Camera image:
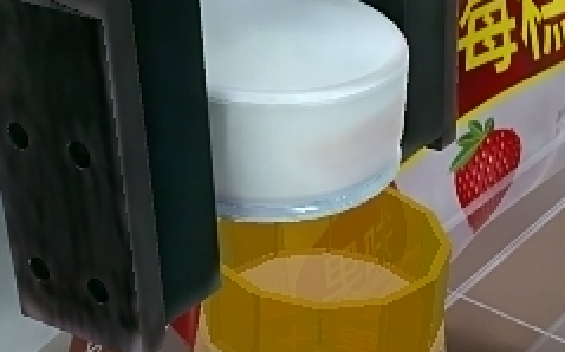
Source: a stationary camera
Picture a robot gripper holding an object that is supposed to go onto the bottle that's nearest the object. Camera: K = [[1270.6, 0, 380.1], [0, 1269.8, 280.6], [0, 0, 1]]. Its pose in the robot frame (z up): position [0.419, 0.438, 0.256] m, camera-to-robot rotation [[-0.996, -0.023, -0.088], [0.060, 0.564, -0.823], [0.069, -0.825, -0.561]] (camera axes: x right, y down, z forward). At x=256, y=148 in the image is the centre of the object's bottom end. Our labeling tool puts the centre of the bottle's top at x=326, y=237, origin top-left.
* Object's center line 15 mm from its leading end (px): x=260, y=45
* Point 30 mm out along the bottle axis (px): x=338, y=25
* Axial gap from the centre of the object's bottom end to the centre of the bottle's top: 7.5 mm
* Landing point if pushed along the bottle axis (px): x=255, y=196
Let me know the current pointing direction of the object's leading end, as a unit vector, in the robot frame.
[0.02, 0.00, -1.00]
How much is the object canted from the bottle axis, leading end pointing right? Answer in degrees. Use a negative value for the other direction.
-1
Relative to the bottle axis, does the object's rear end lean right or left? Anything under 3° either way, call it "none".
none
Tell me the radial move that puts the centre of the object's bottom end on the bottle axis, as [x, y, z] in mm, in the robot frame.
[-9.6, 10.1, 0.0]
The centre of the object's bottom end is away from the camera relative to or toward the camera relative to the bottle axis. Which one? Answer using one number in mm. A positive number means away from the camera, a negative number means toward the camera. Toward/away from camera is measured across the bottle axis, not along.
9.9
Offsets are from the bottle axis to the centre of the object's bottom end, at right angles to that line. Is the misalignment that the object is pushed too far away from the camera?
Yes
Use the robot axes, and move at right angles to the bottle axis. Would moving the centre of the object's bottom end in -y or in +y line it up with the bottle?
+y
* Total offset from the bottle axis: 13.9 mm
